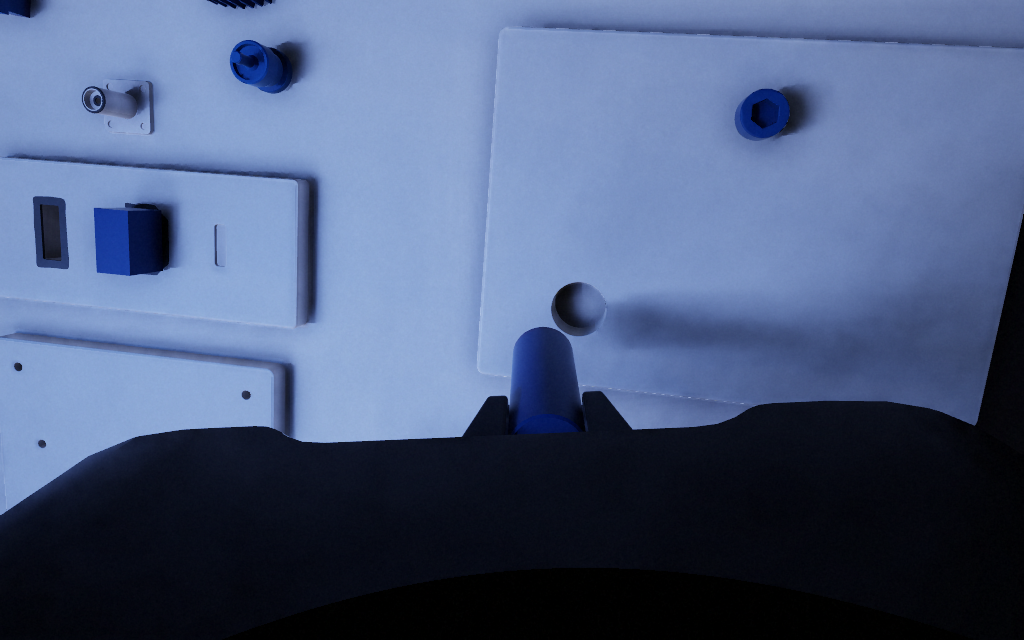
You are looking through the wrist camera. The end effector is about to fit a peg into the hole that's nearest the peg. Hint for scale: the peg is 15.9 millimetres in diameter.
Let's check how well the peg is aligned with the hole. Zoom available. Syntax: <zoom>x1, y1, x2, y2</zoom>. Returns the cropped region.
<zoom>420, 210, 660, 450</zoom>
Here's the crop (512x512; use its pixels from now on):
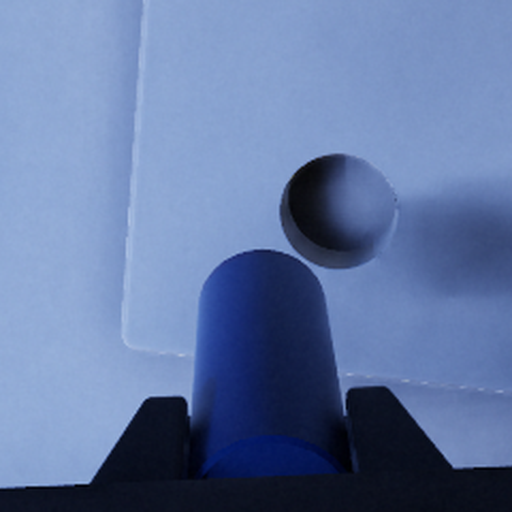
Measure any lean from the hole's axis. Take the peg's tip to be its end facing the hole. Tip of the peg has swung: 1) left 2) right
1
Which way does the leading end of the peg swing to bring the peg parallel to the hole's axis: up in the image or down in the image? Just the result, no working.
Down
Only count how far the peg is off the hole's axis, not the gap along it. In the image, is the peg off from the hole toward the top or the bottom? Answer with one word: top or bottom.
bottom
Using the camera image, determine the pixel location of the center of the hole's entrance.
x=338, y=212
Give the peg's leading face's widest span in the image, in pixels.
128 px
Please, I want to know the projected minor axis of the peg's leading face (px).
118 px
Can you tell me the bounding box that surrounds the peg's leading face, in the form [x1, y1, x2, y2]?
[198, 247, 326, 366]
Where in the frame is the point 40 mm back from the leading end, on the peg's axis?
x=269, y=466
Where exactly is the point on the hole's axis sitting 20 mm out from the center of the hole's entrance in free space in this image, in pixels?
x=331, y=236
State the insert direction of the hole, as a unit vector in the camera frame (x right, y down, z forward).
[0.15, -0.18, 0.97]
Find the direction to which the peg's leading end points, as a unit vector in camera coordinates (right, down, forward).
[0.03, -0.33, 0.94]
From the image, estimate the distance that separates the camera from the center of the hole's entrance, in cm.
20.0 cm
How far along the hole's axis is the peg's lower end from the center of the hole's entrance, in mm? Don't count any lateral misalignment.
Hard to tell from nearly end-on: about 17 to 38 mm. A side view would help.
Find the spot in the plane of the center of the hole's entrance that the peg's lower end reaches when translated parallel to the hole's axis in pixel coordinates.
x=283, y=258
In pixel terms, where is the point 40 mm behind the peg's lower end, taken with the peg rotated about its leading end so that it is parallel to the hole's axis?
x=221, y=403
